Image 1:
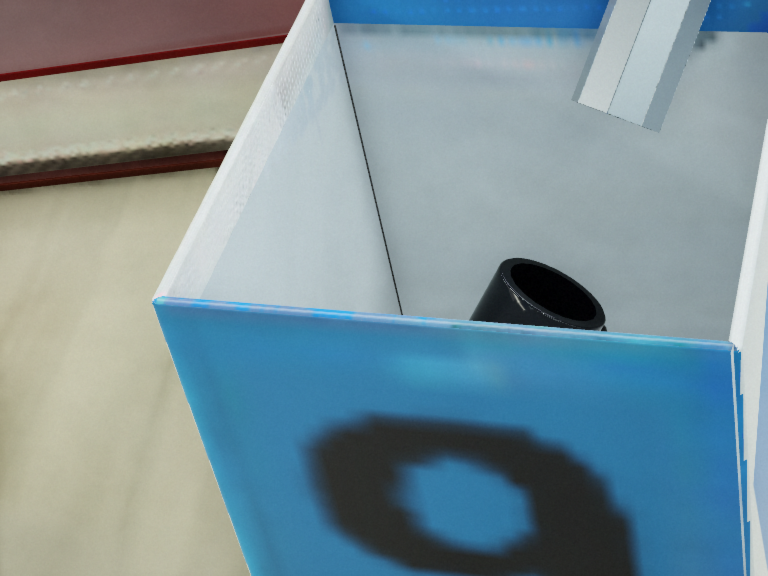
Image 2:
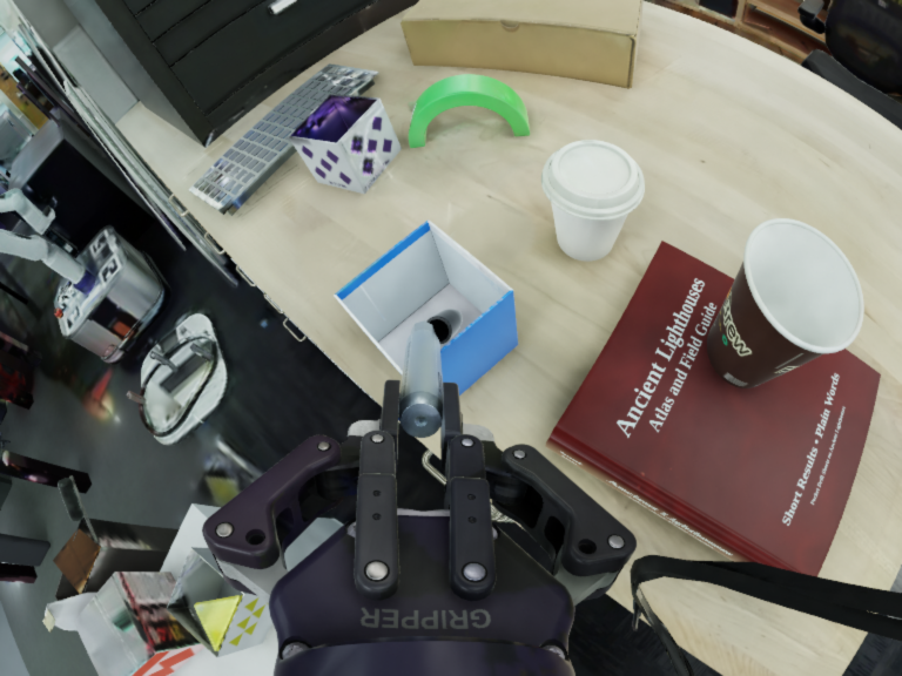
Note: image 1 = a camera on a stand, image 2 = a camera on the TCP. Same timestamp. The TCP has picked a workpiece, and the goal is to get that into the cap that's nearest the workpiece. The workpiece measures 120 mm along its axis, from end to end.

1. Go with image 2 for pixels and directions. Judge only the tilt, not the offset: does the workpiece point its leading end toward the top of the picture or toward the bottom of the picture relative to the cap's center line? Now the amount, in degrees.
5 degrees up
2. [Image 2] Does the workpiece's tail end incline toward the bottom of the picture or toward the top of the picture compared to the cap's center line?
down
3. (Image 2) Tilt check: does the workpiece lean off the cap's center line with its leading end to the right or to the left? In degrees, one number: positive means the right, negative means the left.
-18
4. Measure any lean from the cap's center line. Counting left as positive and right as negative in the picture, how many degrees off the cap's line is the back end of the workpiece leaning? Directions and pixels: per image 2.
-18°
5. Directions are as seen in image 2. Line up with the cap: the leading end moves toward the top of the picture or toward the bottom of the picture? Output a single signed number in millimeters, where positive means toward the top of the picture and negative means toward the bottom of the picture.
-7.5
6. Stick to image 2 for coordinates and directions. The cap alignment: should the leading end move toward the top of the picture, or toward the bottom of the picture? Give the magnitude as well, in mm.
7.5 mm down
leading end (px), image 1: x=614, y=116
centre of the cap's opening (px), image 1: x=553, y=291
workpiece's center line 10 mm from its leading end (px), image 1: x=635, y=61
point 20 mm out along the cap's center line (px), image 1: x=605, y=202
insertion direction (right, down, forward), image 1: [-0.42, 0.80, 0.42]
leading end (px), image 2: x=423, y=332
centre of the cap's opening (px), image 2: x=437, y=330
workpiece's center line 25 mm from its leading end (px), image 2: x=422, y=345
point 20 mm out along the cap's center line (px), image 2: x=429, y=337
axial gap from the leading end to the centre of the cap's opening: 36.0 mm
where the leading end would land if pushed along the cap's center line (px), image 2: x=438, y=321
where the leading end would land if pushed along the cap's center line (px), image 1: x=519, y=283
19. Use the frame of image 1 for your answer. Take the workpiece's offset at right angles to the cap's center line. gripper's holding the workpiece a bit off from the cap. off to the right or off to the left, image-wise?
to the left
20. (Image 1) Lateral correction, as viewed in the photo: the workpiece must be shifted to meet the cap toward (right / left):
Right
